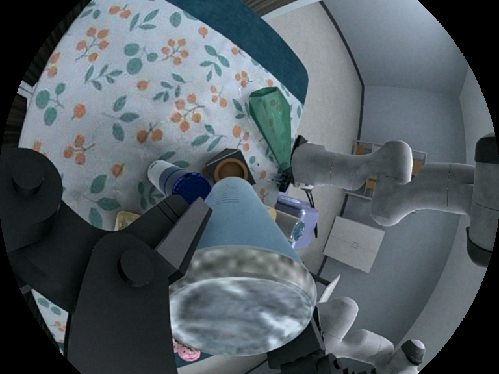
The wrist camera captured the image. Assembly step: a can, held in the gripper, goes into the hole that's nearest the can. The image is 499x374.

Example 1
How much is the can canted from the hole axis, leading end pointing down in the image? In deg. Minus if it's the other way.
3
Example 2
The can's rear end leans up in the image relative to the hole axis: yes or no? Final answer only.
Yes
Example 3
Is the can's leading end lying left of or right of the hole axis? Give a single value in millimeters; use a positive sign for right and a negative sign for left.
0.4
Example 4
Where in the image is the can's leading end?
(232, 199)
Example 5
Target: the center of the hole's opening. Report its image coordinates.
(231, 174)
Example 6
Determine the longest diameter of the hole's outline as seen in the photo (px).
27
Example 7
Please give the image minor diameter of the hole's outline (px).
27
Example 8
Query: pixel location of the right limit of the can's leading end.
(256, 199)
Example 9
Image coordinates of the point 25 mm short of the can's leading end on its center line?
(232, 206)
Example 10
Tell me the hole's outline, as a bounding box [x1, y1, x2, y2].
[217, 161, 244, 188]
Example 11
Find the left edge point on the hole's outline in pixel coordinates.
(217, 175)
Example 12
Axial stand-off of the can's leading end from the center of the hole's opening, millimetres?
Can't tell exactly when looking along the axis: roughly 136 to 170 mm. A look from the side would settle it.
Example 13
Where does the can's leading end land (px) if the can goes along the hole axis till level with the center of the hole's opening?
(231, 175)
